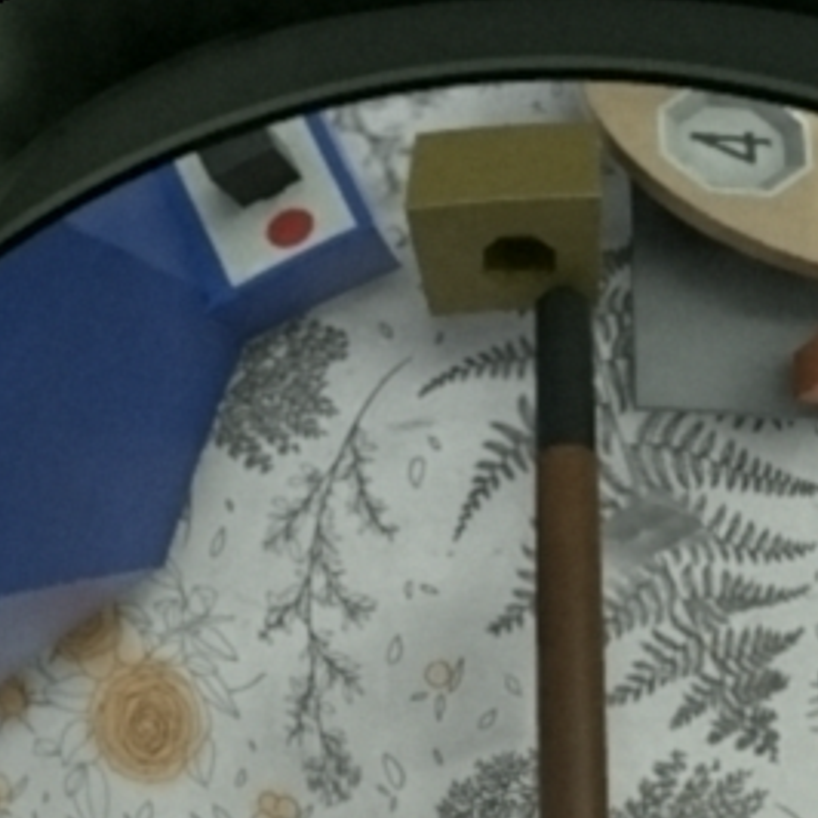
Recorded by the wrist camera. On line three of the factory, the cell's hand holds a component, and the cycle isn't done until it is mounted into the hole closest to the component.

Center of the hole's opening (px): (517, 260)
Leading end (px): (563, 297)
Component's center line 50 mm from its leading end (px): (566, 462)
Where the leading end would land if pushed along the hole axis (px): (562, 291)
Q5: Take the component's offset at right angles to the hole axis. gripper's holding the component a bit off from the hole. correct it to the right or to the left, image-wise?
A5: to the left
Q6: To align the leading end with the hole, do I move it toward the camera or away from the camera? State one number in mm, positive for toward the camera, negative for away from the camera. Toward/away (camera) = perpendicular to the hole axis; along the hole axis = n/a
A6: 10.4
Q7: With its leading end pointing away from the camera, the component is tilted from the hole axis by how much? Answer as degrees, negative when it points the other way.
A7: 0
